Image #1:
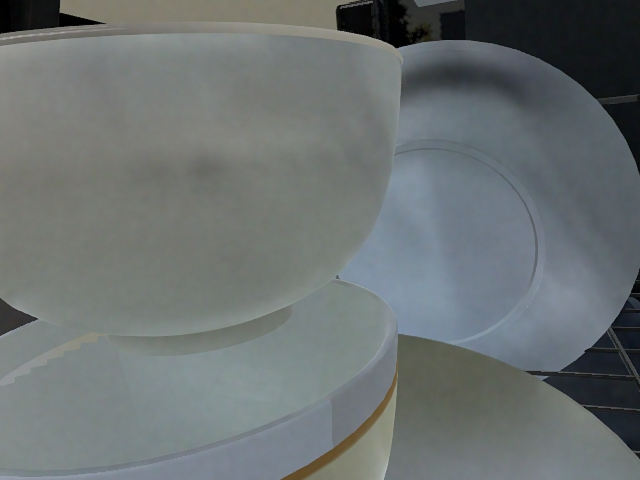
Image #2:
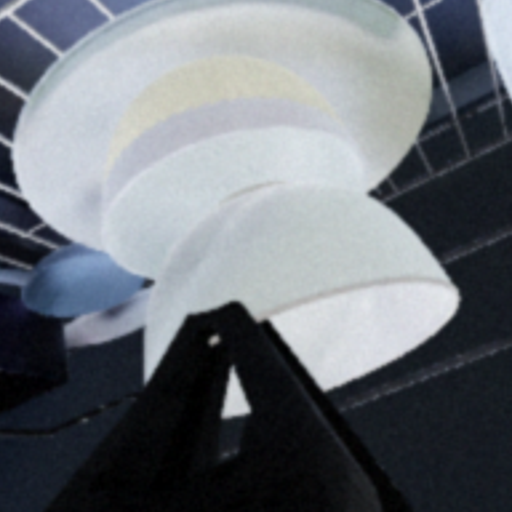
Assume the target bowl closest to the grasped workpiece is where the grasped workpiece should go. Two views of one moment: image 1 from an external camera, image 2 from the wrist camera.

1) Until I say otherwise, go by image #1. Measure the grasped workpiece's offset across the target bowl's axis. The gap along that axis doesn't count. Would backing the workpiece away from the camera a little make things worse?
Yes

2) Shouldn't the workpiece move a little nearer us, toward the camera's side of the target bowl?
Yes

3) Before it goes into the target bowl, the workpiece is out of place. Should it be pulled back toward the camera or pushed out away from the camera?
Pulled back

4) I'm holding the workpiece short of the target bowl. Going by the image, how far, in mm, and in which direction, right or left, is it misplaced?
6.6 mm, right

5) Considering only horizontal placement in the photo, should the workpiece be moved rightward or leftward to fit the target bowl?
It should be moved leftward.

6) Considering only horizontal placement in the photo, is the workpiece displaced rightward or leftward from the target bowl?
It's displaced rightward.
